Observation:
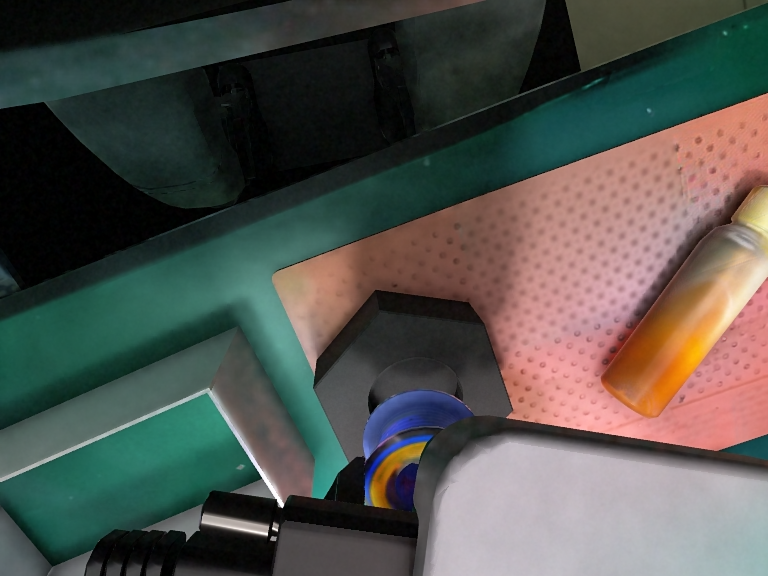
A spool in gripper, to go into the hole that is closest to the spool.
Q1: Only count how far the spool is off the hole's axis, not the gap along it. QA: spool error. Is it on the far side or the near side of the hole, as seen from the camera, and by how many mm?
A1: Near side, 9.5 mm

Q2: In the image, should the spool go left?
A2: No

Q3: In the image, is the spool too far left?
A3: Yes
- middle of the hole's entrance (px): (415, 400)
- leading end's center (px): (421, 440)
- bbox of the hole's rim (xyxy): [368, 357, 462, 440]
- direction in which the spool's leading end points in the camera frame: [0.04, -0.29, 0.96]

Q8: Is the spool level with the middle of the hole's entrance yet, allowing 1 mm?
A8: no
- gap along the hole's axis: 43.8 mm
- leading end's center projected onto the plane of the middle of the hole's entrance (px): (407, 383)
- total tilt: 7°
